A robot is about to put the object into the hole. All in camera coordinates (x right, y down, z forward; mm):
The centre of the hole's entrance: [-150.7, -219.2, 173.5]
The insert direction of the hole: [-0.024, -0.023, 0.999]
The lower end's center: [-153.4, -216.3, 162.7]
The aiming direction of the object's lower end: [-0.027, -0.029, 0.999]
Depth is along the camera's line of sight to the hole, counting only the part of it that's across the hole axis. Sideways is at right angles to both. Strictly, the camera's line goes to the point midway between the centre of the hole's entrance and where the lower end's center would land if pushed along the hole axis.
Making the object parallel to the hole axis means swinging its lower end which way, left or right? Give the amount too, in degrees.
0°
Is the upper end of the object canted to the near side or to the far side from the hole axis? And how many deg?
0°
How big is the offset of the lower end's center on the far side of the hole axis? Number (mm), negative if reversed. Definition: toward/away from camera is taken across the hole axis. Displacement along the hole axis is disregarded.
-0.4
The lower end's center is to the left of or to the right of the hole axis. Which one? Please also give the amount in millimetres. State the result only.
Left, 4.0 mm
